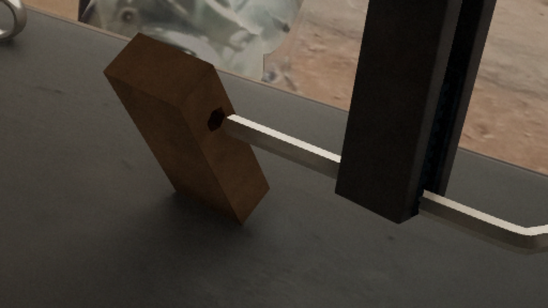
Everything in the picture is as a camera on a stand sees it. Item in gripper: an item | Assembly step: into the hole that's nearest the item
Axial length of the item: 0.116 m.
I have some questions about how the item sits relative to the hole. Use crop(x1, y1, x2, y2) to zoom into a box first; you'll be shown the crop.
crop(180, 70, 310, 200)
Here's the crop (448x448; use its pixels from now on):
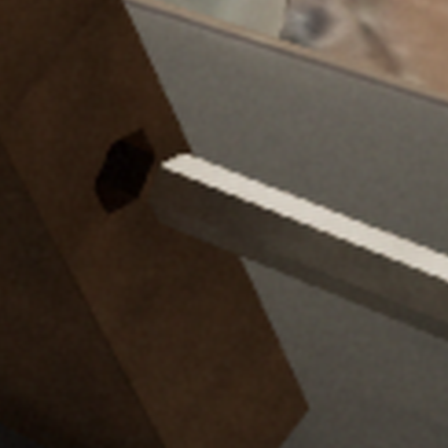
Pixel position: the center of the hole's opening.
[125, 171]
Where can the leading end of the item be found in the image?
[172, 188]
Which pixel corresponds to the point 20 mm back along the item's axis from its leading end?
[327, 251]
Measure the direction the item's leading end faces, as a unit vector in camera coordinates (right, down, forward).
[-0.76, -0.32, 0.57]
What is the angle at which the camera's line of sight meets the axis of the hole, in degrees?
56
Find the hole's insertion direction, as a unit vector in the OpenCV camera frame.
[-0.78, -0.37, 0.50]
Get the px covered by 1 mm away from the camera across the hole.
5.7
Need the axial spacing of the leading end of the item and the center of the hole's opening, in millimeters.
6
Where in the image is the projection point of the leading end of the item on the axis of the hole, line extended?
[169, 192]
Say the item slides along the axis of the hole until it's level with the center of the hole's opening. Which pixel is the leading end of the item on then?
[128, 167]
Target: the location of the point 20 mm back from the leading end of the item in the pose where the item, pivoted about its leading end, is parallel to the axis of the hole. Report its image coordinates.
[332, 263]
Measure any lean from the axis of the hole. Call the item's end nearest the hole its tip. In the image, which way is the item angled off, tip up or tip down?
Tip down
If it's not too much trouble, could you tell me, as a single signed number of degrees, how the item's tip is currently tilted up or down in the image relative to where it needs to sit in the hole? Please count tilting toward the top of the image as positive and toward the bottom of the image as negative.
-2°
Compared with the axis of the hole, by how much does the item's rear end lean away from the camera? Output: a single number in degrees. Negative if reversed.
-5
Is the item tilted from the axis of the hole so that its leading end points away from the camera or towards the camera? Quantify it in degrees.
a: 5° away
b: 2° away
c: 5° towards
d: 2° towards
a
